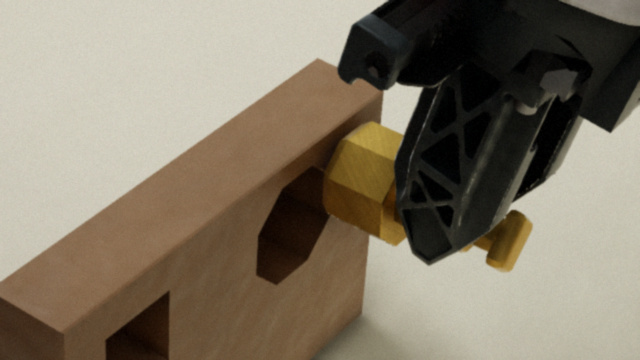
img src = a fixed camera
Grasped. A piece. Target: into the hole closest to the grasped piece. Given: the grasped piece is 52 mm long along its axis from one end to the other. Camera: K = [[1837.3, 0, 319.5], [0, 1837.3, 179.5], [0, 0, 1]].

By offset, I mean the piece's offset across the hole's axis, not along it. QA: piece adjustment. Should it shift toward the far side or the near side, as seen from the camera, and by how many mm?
Near side, 8 mm
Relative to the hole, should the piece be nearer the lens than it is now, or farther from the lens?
Nearer
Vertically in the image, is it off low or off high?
High
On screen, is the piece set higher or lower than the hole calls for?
higher
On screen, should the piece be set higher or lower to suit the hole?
lower
